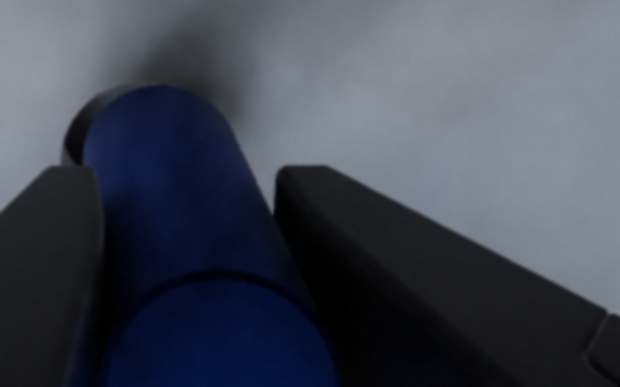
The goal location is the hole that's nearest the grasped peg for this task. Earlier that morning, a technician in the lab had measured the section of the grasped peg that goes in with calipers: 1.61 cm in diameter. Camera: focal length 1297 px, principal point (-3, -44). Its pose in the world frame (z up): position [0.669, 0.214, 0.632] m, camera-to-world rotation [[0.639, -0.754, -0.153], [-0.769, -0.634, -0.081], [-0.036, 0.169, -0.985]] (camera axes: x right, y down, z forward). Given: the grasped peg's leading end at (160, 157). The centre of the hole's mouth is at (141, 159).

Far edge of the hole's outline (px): (160, 233)
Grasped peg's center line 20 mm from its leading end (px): (179, 226)
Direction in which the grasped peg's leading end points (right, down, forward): [0.04, -0.15, 0.99]
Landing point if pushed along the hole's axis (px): (155, 140)
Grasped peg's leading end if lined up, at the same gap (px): (145, 177)
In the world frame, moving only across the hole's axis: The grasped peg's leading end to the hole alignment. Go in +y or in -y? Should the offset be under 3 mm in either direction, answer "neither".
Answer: neither
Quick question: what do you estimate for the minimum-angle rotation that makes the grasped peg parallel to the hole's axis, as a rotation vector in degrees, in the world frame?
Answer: [1, -1, 0]
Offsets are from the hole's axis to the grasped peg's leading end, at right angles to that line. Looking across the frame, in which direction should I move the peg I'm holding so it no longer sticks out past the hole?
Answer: To the left.
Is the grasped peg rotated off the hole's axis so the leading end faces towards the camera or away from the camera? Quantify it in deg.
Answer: 1° away
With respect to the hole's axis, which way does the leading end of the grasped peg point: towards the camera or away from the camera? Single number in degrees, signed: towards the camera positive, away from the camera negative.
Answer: -1
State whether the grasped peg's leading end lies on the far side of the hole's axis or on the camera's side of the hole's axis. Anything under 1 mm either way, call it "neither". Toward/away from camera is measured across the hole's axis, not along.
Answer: Camera's side
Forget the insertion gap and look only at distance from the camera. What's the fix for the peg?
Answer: Move it away from the camera.
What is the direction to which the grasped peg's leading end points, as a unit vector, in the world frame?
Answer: [-0.01, -0.02, -1.00]
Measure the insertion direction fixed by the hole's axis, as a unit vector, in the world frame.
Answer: [0.00, 0.00, -1.00]
